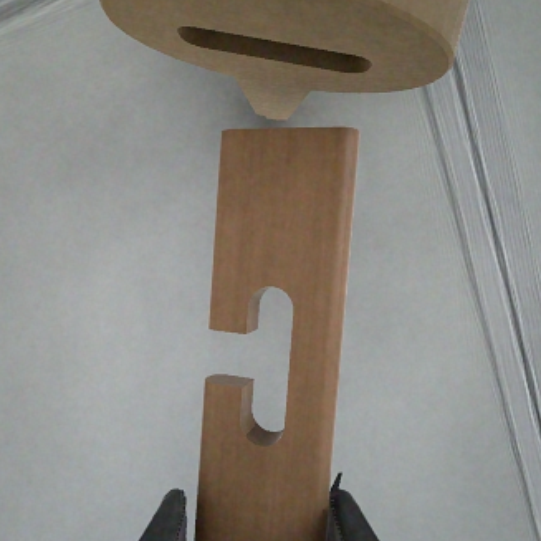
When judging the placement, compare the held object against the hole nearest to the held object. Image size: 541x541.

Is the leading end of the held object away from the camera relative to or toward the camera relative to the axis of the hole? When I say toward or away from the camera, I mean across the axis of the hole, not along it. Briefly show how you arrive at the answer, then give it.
Leading end at (288, 134), hole at (274, 51)
Gap along the axis ≈ 9.9 mm
Pushed straight in, it lands at (298, 81)
Its miss has a component of 24.7 px away from the camera
Scale that way ≈ 1.38 px/mm
Offset = 24.7 / 1.38 = 17.9 mm
=> away

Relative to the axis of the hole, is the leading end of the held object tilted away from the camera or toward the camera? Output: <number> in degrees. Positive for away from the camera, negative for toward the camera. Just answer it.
+10

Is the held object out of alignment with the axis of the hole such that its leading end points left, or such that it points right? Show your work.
Leading end at (288, 134)
50 mm back along its center line: (270, 379)
If it were straight, that would be at (245, 362)
The difference has a component of 25.1 px right
At about 4.61 px/mm, that's 25.1 / 4.61 = 5.4 mm
Its tail end leans asin(5.4 / 50) = 6° that way, so its leading end points left
=> left

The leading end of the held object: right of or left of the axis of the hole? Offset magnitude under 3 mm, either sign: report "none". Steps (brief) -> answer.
Leading end at (288, 134), hole at (274, 51)
Gap along the axis ≈ 9.9 mm
Pushed straight in, it lands at (298, 81)
Its miss has a component of 29.0 px right
Scale that way ≈ 5.7 px/mm
Offset = 29.0 / 5.7 = 5.1 mm
=> right

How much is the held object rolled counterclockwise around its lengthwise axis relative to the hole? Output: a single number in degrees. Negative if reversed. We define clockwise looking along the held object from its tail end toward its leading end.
+16

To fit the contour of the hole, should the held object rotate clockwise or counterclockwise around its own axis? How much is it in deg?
clockwise, 16°

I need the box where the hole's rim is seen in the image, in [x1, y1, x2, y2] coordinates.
[177, 27, 371, 73]

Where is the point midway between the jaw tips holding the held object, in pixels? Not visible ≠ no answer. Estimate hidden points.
(257, 508)

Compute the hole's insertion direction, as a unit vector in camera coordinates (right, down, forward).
[0.17, -0.96, -0.24]

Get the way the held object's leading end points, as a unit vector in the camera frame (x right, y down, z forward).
[0.07, -1.00, -0.06]
